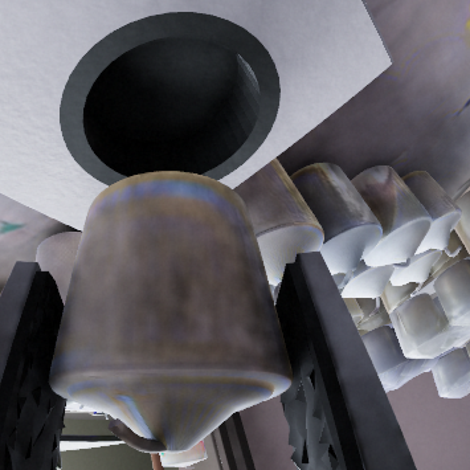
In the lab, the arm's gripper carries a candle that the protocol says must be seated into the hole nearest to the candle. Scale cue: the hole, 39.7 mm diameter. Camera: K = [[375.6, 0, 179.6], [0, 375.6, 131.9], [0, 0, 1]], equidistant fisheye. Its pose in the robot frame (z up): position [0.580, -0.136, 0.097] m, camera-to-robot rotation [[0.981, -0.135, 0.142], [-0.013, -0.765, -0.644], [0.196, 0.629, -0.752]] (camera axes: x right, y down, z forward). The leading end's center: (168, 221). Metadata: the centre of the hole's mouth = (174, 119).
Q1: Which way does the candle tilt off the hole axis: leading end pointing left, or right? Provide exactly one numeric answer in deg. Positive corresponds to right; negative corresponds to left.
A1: 9

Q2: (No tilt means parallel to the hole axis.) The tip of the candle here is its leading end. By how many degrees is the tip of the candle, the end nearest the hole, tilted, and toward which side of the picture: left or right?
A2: 9° to the right

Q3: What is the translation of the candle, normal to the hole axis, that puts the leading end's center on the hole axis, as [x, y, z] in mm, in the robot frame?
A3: [4.8, 14.1, 0.0]

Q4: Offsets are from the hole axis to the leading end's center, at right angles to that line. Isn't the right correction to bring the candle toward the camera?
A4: Yes

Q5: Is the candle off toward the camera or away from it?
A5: away

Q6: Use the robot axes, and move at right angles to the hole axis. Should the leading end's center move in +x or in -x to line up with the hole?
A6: +x

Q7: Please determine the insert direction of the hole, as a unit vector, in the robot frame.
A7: [0.00, 0.00, -1.00]

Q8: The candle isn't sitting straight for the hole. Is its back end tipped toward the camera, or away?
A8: Toward

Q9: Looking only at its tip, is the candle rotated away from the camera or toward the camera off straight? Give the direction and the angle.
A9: Away from the camera, 3°
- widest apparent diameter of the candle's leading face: 155 px
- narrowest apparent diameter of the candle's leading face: 97 px
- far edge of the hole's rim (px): (187, 178)
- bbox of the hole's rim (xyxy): [82, 35, 260, 182]
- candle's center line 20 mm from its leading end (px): (169, 307)
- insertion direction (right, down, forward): [-0.20, -0.63, 0.75]
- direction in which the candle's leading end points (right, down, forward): [-0.03, -0.62, 0.78]
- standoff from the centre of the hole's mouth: 16 mm
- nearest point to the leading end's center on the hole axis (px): (191, 172)
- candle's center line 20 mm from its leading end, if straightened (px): (187, 306)
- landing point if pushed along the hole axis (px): (156, 167)
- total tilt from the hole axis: 10°
